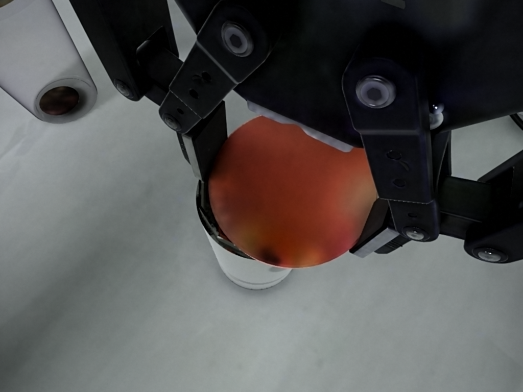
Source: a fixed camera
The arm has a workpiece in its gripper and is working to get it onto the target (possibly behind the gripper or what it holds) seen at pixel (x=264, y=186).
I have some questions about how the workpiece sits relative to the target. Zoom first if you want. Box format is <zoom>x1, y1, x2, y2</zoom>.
<zoom>150, 70, 450, 370</zoom>
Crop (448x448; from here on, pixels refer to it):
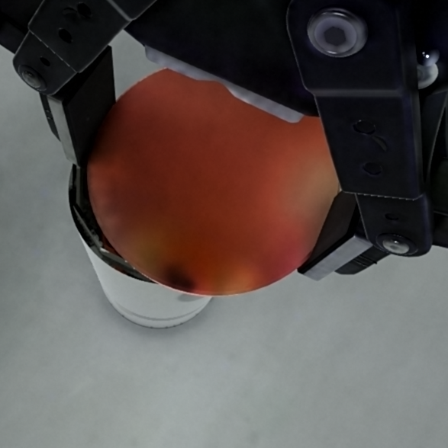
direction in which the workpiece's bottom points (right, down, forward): [0.02, 0.32, 0.95]
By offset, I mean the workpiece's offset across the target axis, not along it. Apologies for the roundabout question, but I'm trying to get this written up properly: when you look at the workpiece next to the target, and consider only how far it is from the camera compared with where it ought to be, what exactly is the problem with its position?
It's too close to the camera
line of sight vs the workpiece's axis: 21 deg
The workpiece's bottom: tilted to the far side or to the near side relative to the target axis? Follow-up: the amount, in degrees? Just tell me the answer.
far side, 6 deg
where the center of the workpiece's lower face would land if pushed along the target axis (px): (206, 187)
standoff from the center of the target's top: 8.0 mm
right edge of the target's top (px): (268, 195)
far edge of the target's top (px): (189, 95)
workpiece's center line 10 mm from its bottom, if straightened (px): (214, 163)
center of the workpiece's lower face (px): (210, 177)
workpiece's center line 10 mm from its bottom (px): (212, 166)
